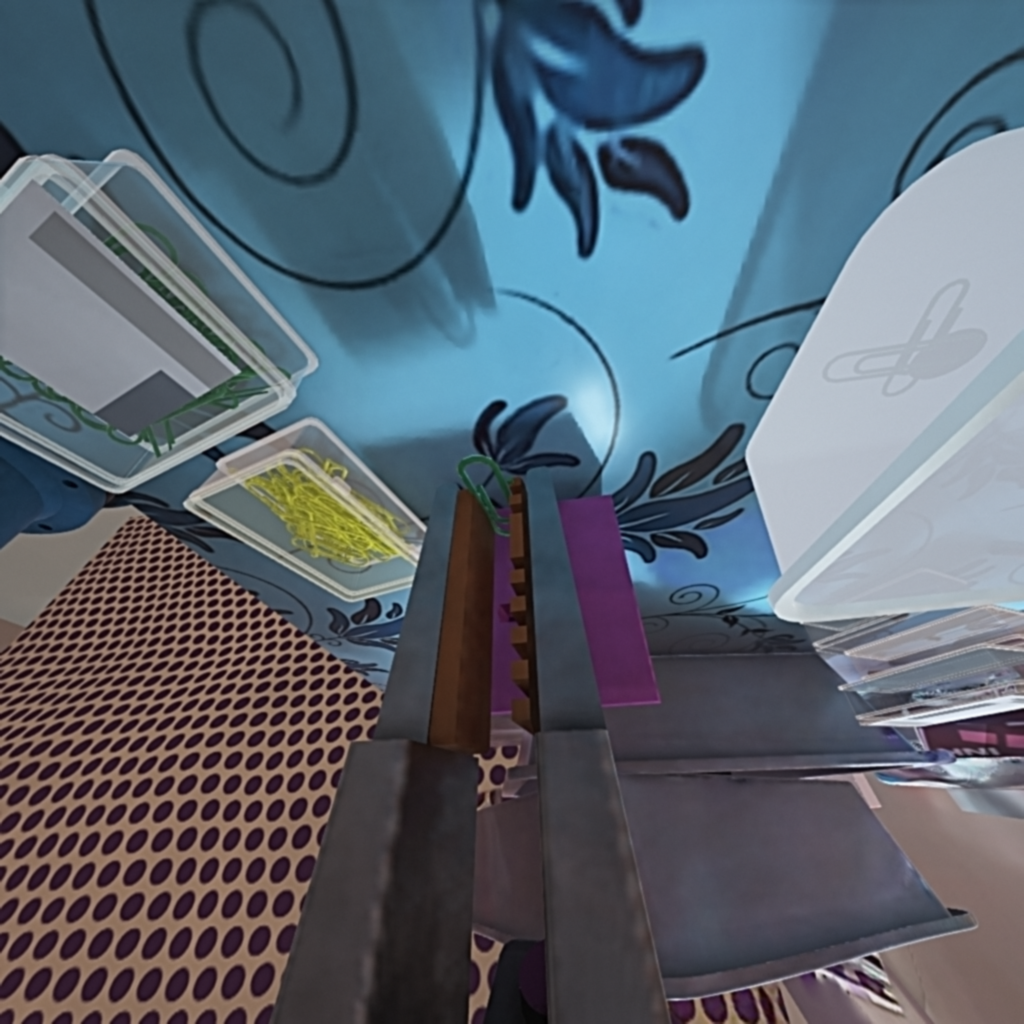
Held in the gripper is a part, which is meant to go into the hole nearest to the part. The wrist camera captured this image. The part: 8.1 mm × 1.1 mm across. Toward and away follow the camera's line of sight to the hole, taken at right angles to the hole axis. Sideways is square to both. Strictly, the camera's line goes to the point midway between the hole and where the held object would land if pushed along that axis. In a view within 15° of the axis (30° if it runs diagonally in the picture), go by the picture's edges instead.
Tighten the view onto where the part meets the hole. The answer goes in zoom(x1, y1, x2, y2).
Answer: zoom(360, 440, 630, 710)
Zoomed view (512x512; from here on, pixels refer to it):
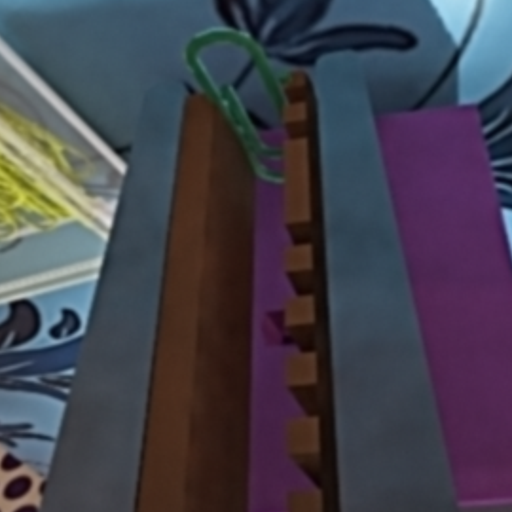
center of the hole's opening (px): (300, 325)
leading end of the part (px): (294, 178)
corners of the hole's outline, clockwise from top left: (260, 312), (339, 304), (342, 339), (262, 347)
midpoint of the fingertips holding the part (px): (269, 126)
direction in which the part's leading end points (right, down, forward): [0.21, 0.46, 0.86]
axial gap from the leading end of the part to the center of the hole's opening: 32.2 mm
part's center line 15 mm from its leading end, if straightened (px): (272, 114)
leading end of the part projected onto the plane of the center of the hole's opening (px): (324, 263)
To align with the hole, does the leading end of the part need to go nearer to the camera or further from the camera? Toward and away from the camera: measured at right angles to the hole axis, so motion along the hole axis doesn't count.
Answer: nearer
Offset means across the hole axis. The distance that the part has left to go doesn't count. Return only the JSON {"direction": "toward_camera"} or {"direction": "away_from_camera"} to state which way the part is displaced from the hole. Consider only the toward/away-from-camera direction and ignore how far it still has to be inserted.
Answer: {"direction": "away_from_camera"}
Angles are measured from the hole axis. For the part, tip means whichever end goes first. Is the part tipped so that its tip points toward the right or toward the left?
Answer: Its tip points toward the right.
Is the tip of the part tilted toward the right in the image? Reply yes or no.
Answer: yes
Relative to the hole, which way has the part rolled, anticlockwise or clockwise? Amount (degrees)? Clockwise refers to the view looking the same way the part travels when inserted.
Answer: clockwise, 1 degree
